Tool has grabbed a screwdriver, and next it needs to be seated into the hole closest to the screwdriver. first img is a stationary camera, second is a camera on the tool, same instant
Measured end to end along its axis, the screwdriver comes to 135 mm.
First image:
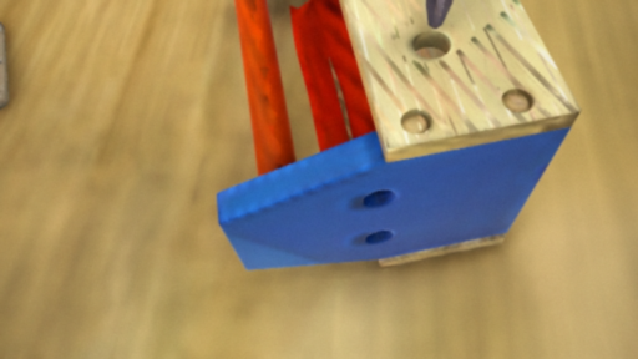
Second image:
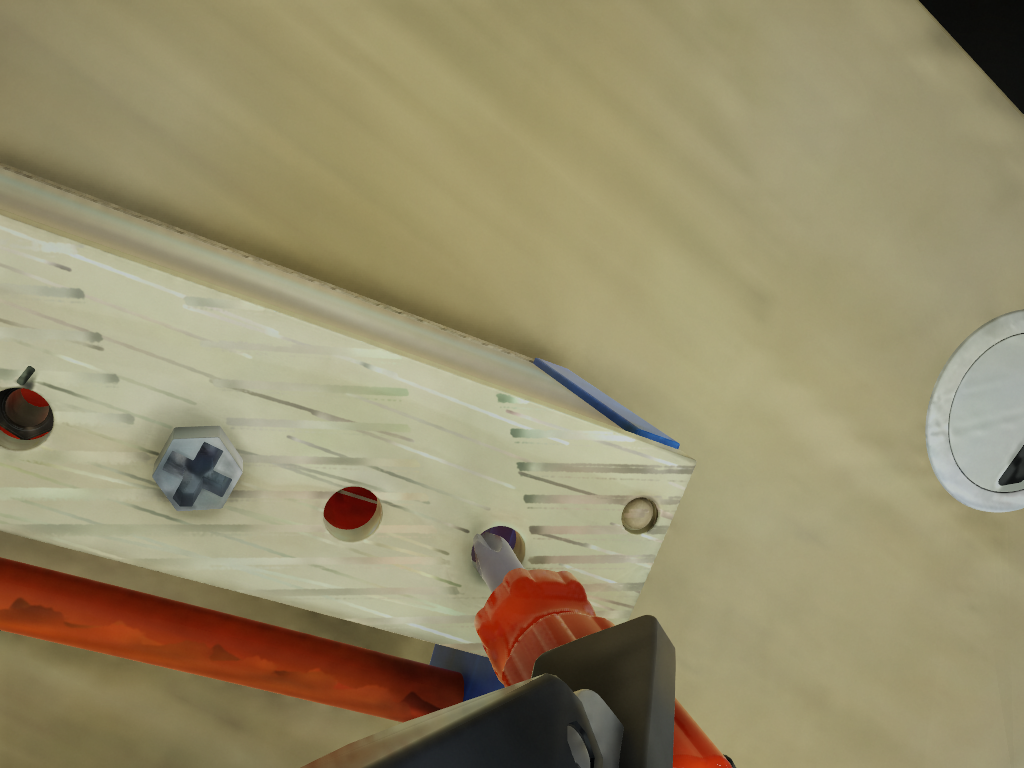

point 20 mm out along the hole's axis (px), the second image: (518, 583)
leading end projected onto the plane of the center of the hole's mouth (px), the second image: (479, 536)
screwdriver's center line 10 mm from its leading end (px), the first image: (438, 4)
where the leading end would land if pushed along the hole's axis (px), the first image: (433, 31)
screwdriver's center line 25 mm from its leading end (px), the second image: (502, 572)
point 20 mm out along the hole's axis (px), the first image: (438, 3)
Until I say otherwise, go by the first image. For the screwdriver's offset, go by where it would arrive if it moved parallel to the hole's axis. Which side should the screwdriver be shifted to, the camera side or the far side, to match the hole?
The camera side, 7 mm.
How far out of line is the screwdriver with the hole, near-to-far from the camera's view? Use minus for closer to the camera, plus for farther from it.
+7 mm
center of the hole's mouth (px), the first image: (431, 44)
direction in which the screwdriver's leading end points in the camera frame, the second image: [-0.22, -0.16, 0.96]
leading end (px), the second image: (482, 540)
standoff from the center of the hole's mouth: 3 mm
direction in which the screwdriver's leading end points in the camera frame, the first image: [0.05, 0.56, 0.83]
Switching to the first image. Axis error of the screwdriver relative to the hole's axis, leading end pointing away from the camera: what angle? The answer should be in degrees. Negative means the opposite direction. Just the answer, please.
-4.3
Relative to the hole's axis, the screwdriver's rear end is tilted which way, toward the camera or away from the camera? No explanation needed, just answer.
away
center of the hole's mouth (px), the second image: (498, 552)
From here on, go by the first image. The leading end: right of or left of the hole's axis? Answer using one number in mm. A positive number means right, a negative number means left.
0
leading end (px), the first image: (434, 25)
